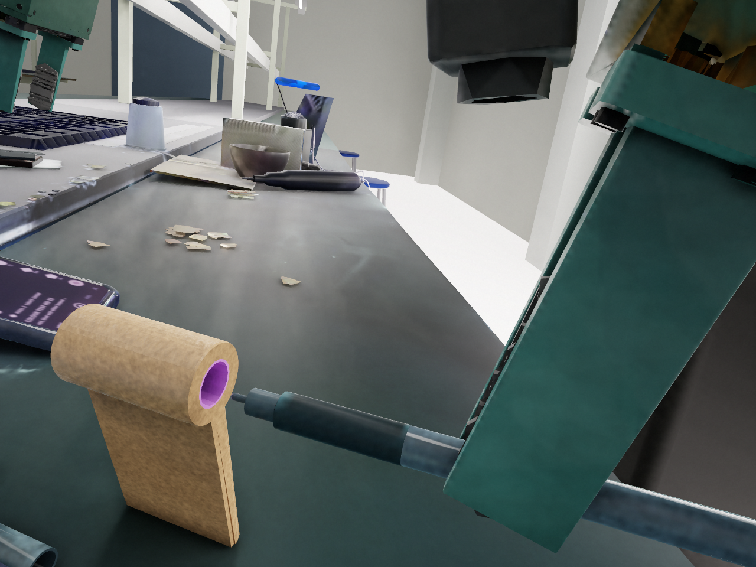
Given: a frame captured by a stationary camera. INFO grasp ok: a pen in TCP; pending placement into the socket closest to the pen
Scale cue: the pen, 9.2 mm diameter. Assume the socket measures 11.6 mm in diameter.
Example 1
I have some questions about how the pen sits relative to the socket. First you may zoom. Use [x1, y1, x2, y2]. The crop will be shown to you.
[120, 320, 360, 560]
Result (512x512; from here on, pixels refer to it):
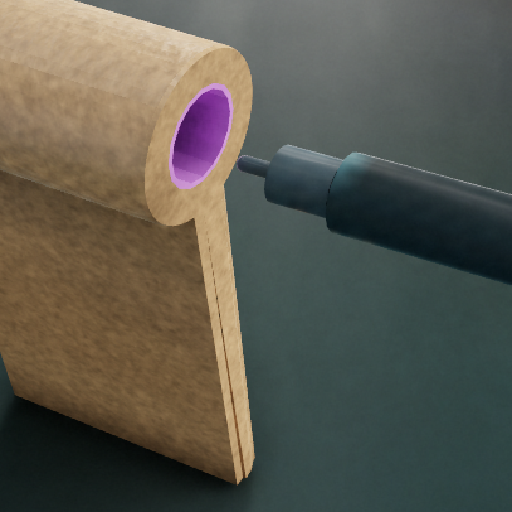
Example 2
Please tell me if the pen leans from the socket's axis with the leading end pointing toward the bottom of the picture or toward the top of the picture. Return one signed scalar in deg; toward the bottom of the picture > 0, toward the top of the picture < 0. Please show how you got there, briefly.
Leading end at (237, 161)
30 mm back along its center line: (476, 229)
If it were straight, that would be at (474, 237)
The difference has a component of 8.6 px toward the top of the picture
At about 9.44 px/mm, that's 8.6 / 9.44 = 0.9 mm
Its tail end leans asin(0.9 / 30) = 2° that way, so its leading end points toward the bottom of the picture
Final answer: 2
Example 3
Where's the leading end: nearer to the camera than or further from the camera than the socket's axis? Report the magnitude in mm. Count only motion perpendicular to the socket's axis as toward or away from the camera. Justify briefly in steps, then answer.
Leading end at (237, 161), socket at (202, 136)
Gap along the axis ≈ 6.3 mm
Pushed straight in, it lands at (191, 146)
Its miss has a component of 6.0 px nearer to the camera
Scale that way ≈ 4.09 px/mm
Offset = 6.0 / 4.09 = 1.5 mm
Final answer: 1.5 mm nearer
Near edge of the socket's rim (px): (178, 128)
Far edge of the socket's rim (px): (223, 143)
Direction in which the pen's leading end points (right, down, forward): [-0.95, -0.19, 0.26]
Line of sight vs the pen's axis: 63°
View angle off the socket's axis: 62°
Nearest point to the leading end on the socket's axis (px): (247, 150)
